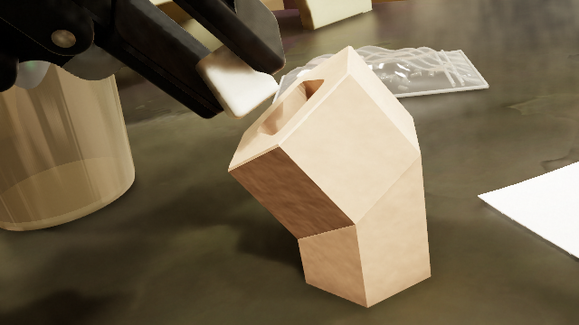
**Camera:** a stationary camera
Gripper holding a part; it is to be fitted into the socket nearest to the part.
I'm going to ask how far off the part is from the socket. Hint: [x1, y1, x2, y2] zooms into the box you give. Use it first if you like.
[140, 0, 370, 230]
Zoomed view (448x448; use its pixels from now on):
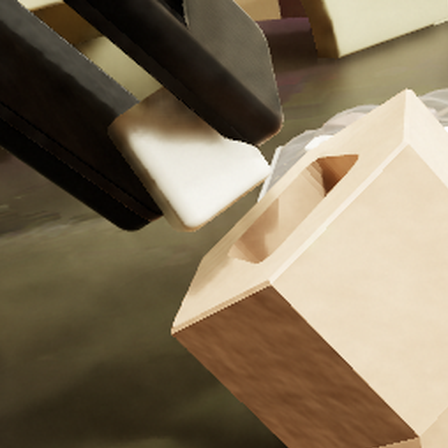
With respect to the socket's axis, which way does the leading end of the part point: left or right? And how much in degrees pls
left, 9.0 degrees
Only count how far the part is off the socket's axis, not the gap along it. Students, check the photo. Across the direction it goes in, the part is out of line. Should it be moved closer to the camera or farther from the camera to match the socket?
Closer
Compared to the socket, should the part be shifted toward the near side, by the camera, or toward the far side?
Toward the near side, 2.9 mm.
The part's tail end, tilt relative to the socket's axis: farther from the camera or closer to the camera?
farther
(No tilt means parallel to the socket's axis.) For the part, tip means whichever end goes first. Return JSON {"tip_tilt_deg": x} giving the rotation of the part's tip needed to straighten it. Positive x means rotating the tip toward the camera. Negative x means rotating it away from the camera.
{"tip_tilt_deg": -4.2}
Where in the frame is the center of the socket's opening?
(290, 206)
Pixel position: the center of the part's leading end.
(223, 204)
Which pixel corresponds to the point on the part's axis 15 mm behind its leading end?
(158, 111)
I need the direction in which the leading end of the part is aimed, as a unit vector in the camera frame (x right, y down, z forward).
[0.56, 0.80, 0.21]
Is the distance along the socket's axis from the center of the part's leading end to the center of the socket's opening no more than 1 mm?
no
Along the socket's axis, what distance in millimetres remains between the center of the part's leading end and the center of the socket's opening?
6.1 mm
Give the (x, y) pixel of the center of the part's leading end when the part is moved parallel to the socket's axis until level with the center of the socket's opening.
(254, 235)
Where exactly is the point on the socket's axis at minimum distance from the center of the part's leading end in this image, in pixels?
(259, 174)
